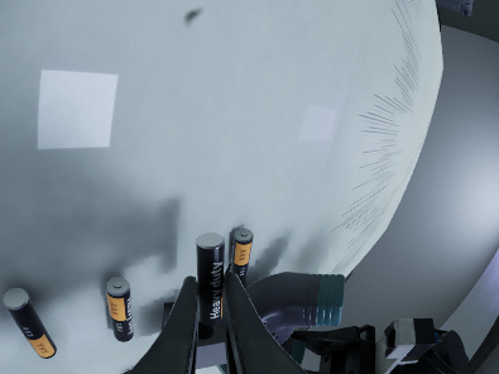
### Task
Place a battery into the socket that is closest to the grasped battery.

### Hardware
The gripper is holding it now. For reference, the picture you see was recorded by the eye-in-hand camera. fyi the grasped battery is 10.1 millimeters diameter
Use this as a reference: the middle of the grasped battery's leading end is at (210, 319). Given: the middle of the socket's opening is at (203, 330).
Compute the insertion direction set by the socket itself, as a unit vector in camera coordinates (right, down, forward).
[-0.13, 0.92, 0.37]

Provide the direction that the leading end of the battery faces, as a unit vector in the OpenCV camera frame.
[0.04, 0.97, 0.26]

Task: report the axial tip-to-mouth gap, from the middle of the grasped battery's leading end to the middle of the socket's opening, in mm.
19.4 mm

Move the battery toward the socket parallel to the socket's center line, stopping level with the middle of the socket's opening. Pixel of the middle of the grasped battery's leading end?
(203, 339)

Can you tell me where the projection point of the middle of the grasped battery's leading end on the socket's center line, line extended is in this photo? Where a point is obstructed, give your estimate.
(210, 310)

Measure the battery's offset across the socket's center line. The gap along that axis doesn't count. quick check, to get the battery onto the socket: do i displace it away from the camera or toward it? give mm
away from the camera, 5.1 mm

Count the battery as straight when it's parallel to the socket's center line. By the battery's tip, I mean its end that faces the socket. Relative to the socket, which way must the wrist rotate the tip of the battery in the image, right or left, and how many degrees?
Left, 11 degrees

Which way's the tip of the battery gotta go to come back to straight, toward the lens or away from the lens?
Away
